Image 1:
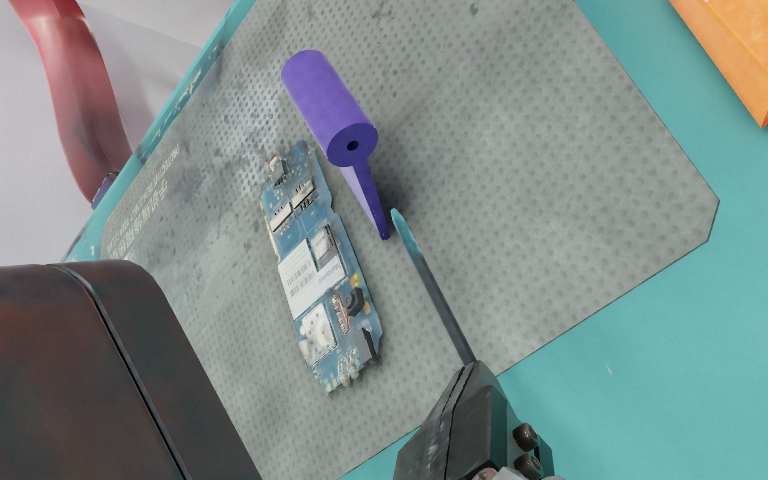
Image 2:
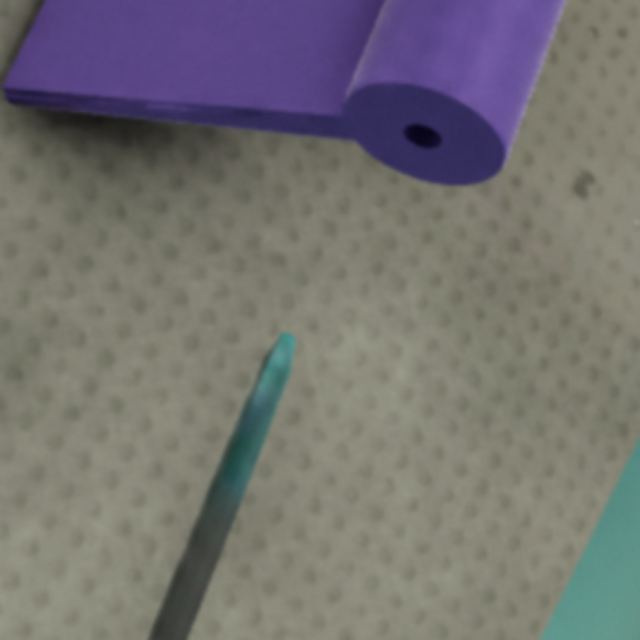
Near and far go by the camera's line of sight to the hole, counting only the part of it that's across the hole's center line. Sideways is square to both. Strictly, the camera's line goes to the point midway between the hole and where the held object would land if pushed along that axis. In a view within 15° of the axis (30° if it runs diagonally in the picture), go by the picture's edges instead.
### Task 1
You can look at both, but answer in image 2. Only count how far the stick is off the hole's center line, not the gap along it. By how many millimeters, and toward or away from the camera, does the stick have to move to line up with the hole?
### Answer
4.1 mm toward the camera.
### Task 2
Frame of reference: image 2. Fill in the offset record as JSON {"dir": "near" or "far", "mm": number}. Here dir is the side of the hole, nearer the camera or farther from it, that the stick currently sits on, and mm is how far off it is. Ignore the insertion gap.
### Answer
{"dir": "far", "mm": 4.1}
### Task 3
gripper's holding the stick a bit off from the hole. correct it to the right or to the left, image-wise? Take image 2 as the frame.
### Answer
to the right
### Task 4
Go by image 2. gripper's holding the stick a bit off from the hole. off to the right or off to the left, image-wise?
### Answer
to the left
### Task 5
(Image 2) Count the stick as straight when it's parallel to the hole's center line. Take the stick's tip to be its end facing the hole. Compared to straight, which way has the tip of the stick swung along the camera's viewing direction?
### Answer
Away from the camera
